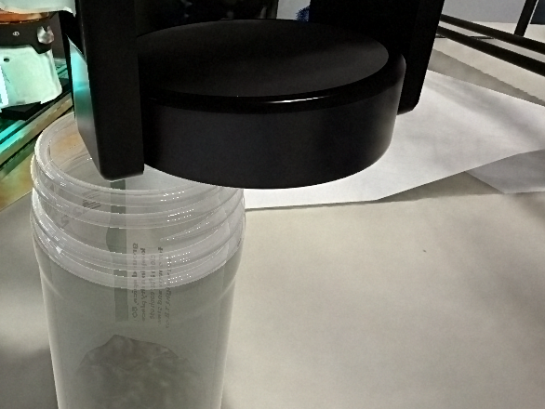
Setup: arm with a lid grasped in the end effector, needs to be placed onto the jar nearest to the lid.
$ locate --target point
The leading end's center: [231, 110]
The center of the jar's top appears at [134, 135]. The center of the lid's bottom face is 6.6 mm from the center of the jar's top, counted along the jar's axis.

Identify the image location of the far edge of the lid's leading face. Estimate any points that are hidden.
[221, 68]
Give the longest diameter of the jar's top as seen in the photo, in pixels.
206 px
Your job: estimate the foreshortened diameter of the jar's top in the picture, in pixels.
99 px
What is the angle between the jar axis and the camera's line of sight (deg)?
62 degrees
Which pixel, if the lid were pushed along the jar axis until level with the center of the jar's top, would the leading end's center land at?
[229, 139]
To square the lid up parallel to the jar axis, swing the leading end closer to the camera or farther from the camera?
Closer
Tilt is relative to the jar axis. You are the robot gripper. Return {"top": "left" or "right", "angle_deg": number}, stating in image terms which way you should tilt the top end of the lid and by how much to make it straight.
{"top": "right", "angle_deg": 4}
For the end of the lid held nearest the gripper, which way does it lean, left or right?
left
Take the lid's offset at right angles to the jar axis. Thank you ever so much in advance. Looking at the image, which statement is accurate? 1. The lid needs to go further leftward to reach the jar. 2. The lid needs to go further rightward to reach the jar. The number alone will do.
1
